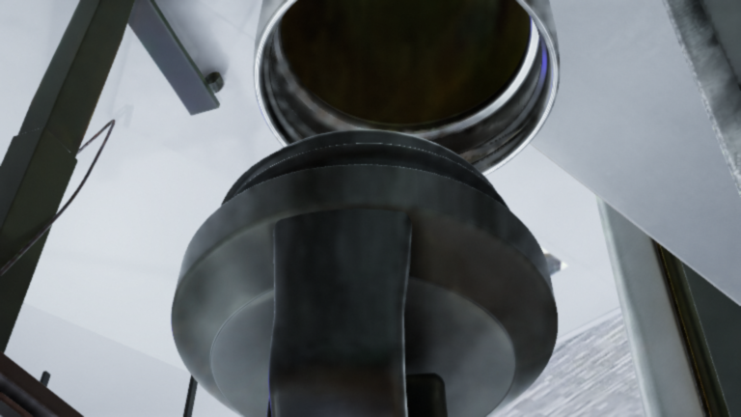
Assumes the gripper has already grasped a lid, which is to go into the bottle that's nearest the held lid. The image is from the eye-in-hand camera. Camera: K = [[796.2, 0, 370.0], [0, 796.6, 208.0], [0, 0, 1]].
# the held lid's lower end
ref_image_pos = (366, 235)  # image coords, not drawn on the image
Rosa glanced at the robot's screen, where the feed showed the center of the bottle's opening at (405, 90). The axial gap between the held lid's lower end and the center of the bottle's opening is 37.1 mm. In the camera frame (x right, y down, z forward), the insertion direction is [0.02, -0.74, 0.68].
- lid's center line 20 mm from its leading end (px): (364, 306)
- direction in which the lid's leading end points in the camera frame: [0.02, -0.69, 0.72]
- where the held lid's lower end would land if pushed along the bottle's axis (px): (370, 124)
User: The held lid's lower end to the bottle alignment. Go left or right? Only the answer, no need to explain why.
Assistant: right
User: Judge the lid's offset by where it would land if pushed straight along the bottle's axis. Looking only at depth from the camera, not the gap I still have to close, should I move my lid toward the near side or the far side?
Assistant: Toward the near side.
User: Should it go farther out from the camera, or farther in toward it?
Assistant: Farther in toward the camera, 11 mm.
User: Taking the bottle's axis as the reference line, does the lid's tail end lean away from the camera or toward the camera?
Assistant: toward
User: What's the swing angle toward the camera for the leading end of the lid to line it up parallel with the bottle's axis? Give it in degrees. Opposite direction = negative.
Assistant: 4
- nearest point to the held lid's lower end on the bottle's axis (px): (406, 202)
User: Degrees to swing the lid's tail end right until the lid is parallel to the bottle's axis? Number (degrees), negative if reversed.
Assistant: 0
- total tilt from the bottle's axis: 4 deg
